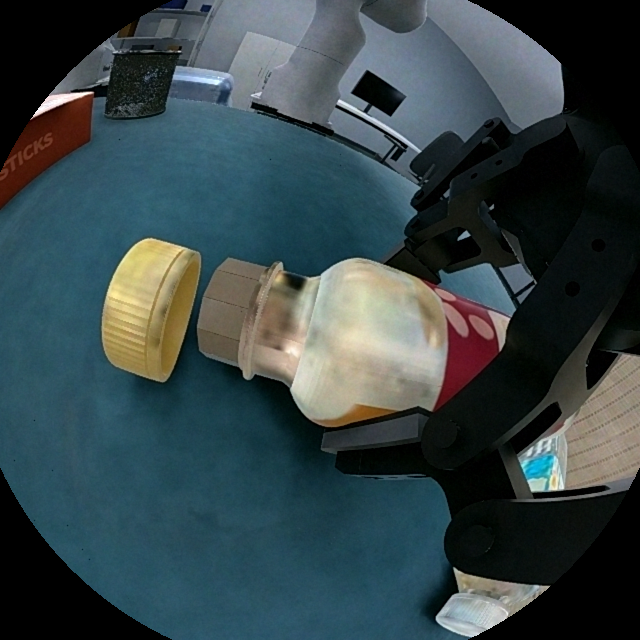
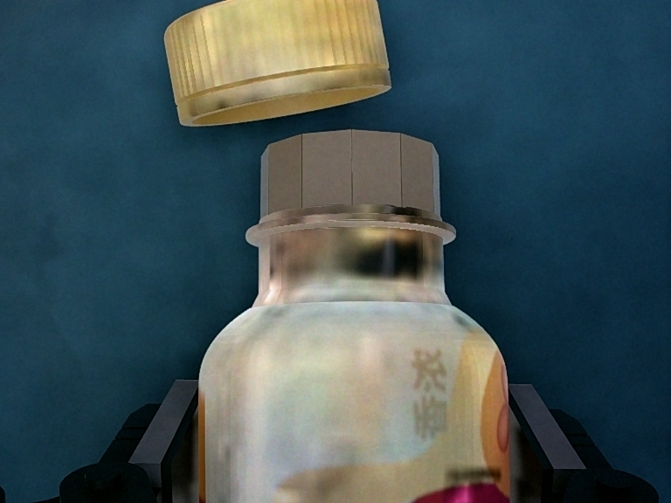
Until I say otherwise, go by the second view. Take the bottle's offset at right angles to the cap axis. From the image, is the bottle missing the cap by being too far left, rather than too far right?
No

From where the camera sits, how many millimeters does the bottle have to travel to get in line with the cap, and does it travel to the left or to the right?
10 mm, to the left

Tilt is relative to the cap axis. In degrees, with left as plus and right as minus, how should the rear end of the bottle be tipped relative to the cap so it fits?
-9°

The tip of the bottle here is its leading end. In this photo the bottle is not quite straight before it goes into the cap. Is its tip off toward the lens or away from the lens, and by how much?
Away from the lens, 15°

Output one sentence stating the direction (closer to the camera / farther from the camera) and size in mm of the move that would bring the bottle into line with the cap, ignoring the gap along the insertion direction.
Move it 4 mm closer to the camera.
